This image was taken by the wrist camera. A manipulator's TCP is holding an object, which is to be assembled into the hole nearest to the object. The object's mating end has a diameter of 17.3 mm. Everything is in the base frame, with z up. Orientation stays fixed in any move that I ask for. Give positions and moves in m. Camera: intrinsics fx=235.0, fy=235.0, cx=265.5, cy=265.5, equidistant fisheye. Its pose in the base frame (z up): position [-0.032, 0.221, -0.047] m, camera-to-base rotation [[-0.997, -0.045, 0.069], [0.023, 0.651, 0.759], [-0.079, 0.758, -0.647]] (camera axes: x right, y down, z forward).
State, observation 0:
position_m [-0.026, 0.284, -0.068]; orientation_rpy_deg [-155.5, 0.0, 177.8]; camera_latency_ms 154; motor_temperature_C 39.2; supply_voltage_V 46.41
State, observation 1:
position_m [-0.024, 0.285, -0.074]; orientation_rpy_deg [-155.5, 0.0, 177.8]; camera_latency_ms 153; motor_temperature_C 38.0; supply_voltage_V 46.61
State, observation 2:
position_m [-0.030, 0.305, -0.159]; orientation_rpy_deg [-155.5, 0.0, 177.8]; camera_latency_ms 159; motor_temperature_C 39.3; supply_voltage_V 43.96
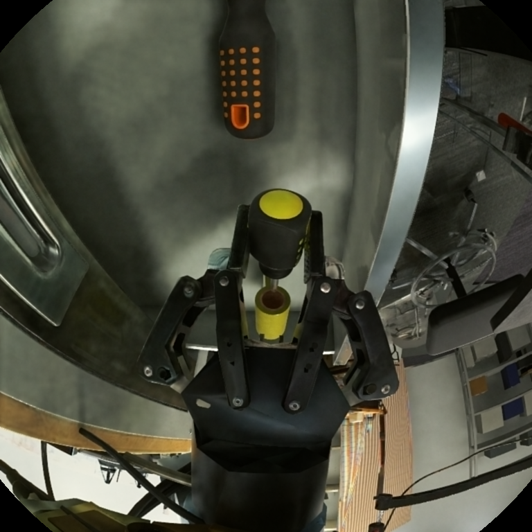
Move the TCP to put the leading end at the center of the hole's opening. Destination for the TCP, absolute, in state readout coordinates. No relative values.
[-0.029, 0.318, -0.159]
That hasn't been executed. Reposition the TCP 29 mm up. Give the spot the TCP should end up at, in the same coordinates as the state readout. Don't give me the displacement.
[-0.030, 0.305, -0.130]
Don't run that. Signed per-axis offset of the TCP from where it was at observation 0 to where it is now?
[-0.004, 0.021, -0.091]
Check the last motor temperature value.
39.3 C
